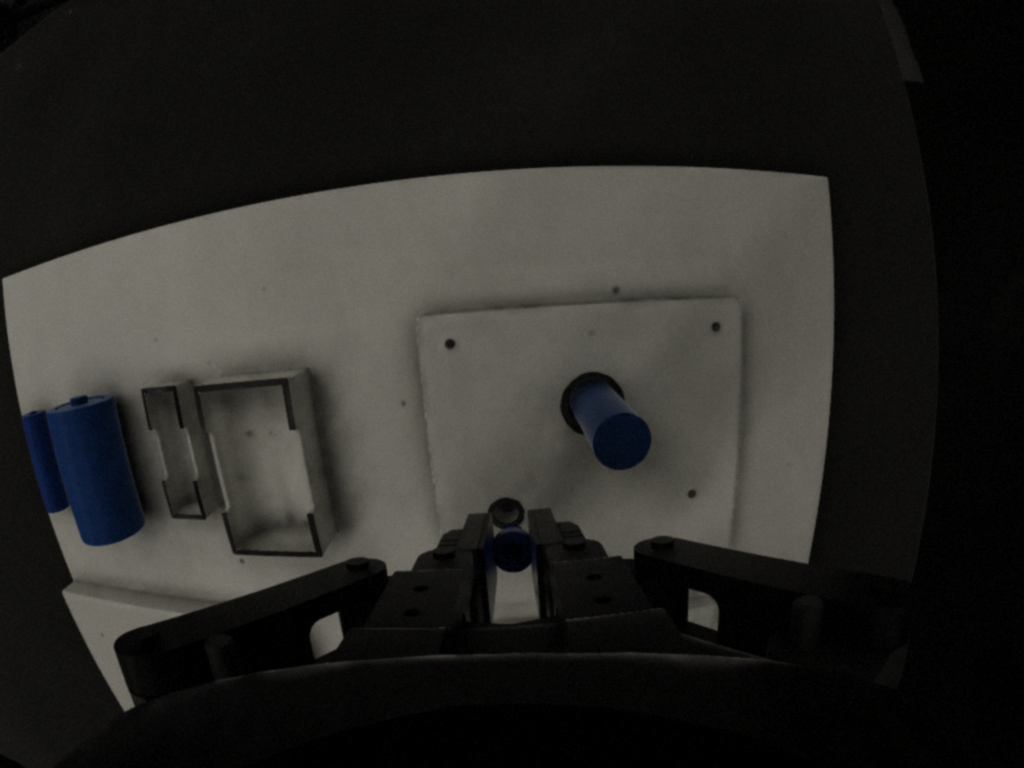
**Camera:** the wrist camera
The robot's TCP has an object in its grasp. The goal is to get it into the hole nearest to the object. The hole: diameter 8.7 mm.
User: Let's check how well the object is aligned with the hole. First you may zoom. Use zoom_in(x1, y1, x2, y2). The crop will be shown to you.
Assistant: zoom_in(460, 460, 620, 620)
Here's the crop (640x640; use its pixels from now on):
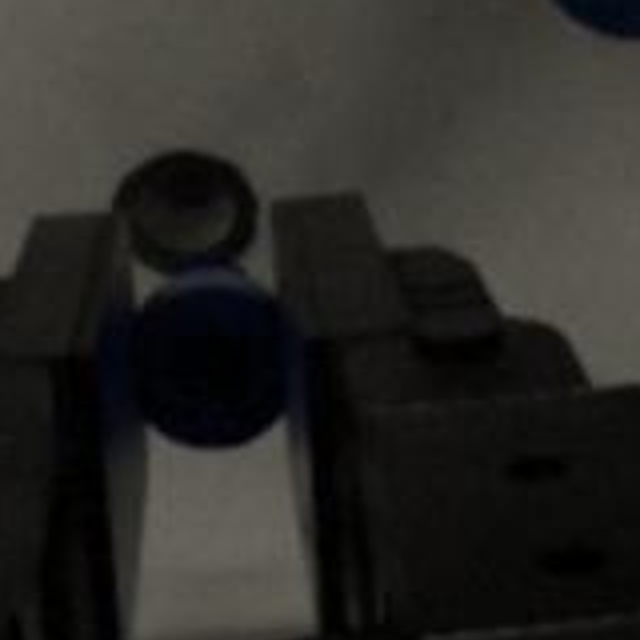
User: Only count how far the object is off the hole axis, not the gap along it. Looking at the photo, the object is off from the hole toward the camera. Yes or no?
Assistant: No
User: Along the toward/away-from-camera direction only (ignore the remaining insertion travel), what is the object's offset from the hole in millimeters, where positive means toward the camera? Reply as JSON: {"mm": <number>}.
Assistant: {"mm": -3.4}
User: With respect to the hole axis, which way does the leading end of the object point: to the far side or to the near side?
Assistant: Far side
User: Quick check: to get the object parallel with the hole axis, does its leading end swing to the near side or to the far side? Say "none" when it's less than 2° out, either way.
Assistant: Near side
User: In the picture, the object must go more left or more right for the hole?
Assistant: More left
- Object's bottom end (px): (210, 300)
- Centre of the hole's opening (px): (186, 214)
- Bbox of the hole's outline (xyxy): [137, 171, 235, 257]
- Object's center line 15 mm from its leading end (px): (211, 334)
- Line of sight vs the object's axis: 10°
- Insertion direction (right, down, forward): [-0.02, -0.20, 0.98]
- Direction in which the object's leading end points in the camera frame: [0.00, 0.12, 0.99]
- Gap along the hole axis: 9.8 mm
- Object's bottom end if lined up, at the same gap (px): (187, 265)
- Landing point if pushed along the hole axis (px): (208, 248)
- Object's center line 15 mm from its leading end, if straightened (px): (215, 391)
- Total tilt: 18°
